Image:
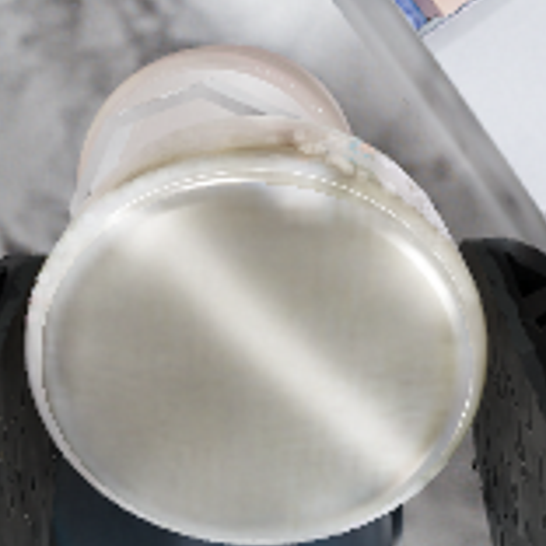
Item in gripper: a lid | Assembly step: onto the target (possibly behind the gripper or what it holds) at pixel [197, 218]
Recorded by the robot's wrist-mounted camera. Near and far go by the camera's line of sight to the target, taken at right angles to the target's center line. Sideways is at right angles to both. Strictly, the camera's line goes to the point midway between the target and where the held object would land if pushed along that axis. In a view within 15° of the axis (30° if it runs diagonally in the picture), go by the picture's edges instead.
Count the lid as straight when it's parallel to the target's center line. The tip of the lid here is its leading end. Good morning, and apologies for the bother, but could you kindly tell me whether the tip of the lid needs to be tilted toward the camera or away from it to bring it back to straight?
Away
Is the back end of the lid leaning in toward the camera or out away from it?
away
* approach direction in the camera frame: [0.05, -0.09, 0.99]
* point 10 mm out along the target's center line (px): (179, 244)
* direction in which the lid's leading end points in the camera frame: [-0.02, -0.22, 0.98]
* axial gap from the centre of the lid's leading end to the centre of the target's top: 16.8 mm
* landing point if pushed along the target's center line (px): (272, 249)
